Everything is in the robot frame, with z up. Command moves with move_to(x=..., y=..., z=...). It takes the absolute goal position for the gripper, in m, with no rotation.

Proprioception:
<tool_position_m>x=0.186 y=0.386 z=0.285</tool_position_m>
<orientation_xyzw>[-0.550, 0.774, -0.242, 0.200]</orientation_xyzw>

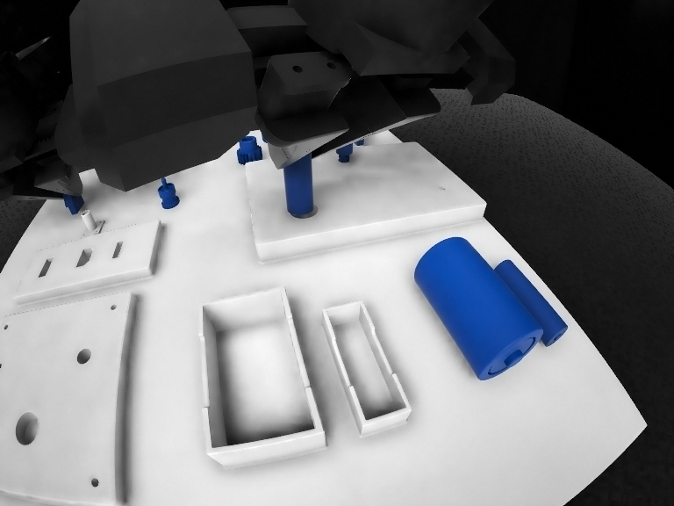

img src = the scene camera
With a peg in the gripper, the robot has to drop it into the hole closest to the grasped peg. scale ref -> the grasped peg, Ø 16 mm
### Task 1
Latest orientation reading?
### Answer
[-0.550, 0.774, -0.242, 0.200]
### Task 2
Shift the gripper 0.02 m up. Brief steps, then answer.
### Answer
Now at x=0.186 y=0.386 z=0.285
Move by x=0.000 y=0.000 z=0.020
x: 0.186 + 0.000 = 0.186
y: 0.386 + 0.000 = 0.386
z: 0.285 + 0.020 = 0.305
Answer: move_to(x=0.186, y=0.386, z=0.305)
